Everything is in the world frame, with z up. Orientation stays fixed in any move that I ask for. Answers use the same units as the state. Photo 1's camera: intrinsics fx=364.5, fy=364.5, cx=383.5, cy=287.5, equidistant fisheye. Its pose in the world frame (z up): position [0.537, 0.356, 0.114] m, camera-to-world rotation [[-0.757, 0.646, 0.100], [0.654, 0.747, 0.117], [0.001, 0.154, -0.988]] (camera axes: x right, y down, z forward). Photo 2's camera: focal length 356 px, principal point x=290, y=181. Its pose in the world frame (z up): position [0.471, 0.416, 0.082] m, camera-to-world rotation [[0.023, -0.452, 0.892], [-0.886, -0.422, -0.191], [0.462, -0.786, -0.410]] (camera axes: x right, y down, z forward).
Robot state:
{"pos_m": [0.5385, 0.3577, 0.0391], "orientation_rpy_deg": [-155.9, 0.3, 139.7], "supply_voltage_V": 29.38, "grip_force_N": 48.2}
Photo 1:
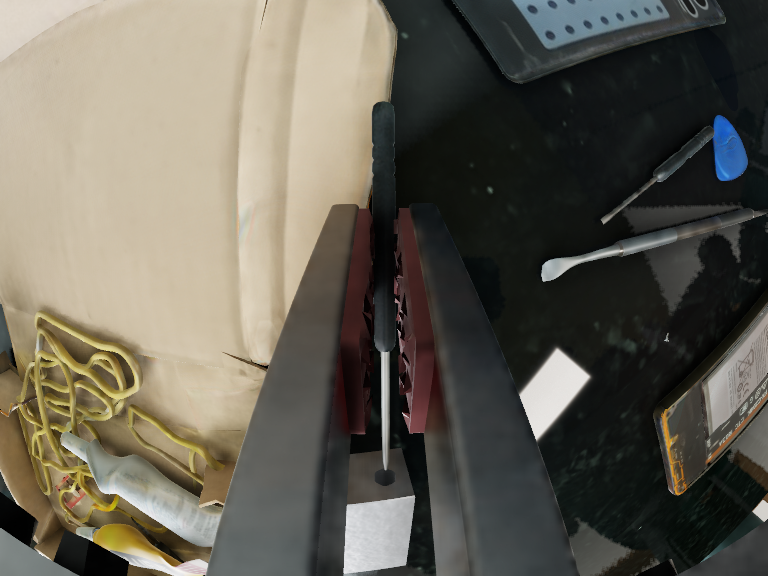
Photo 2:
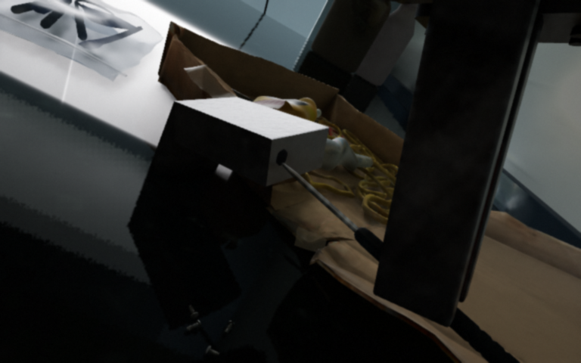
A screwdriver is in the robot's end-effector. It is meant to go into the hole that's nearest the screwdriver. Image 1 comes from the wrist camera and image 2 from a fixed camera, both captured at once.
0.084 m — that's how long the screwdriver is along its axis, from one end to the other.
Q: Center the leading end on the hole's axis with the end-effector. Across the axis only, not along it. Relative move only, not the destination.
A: [0.0005, 0.0002, 0.0016]
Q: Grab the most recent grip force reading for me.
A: 48.2 N
